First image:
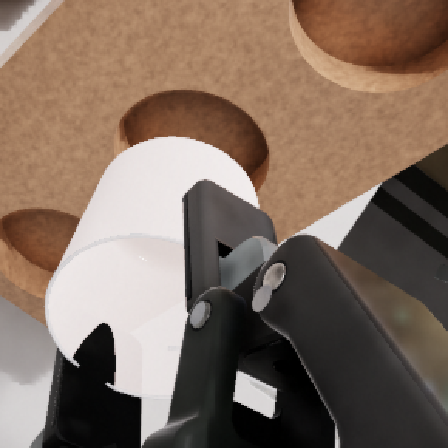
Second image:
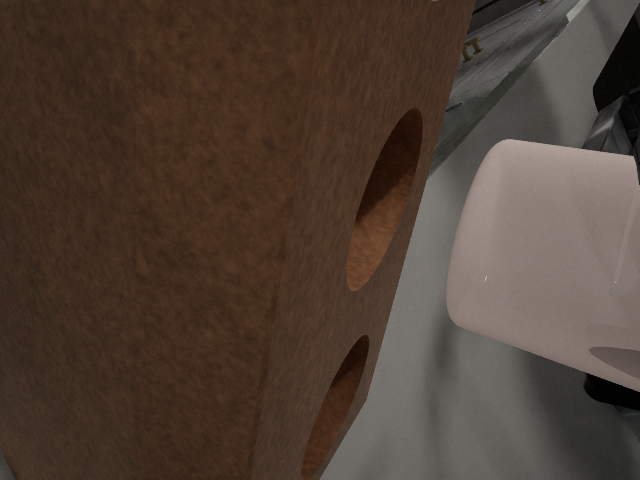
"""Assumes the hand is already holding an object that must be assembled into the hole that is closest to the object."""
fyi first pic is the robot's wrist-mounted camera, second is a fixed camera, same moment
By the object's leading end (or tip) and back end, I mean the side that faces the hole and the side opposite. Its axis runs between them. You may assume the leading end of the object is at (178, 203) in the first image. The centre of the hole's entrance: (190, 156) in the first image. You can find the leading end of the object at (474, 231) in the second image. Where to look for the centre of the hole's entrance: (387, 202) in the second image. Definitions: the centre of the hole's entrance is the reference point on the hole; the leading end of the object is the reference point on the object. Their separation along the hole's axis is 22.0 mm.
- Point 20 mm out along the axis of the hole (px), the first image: (179, 200)
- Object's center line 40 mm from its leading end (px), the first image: (156, 299)
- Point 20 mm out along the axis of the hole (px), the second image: (466, 229)
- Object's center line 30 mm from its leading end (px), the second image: (614, 266)
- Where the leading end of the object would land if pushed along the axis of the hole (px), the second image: (387, 201)
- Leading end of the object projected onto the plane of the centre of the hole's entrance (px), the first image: (190, 155)

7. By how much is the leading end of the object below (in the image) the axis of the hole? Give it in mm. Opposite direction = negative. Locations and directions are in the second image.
-0.1

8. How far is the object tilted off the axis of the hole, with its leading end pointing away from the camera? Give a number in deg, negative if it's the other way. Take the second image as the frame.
+6.5

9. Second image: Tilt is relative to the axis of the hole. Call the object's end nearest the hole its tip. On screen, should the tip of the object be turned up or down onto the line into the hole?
up

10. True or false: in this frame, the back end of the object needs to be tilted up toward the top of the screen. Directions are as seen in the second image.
False
